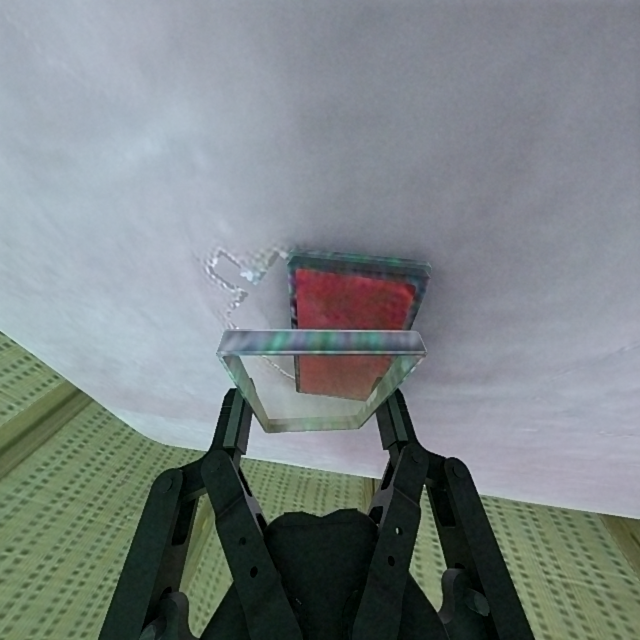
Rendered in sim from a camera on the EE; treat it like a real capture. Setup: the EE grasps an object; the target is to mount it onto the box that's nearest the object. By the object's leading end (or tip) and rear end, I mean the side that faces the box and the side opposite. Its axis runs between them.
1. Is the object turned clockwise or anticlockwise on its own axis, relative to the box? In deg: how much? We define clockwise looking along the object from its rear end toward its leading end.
Clockwise, 3 deg

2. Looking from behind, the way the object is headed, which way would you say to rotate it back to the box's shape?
Counterclockwise.

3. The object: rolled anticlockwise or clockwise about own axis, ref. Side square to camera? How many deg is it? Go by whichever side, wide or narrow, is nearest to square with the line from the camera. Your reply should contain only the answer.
Clockwise, 4 deg

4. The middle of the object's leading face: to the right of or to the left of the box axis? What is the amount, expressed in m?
Left, 0.0134 m

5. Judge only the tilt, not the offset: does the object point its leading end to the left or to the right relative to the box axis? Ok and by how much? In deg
Left, 13 deg

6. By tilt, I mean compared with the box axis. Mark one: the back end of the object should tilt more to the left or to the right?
left

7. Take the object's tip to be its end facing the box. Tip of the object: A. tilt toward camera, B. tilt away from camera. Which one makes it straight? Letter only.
B

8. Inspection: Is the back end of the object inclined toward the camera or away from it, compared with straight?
The back end is inclined 12° away from the camera.

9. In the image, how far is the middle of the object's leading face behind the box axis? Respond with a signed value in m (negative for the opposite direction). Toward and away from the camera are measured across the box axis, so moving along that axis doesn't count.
0.0107
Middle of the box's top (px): [344, 351]
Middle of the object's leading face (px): [316, 390]
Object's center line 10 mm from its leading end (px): [317, 407]
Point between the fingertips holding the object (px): [315, 378]
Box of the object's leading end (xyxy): [220, 328, 421, 419]
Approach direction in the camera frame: [0.18, -0.60, 0.78]
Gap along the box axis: 0.0280 m
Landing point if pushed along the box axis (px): [324, 358]
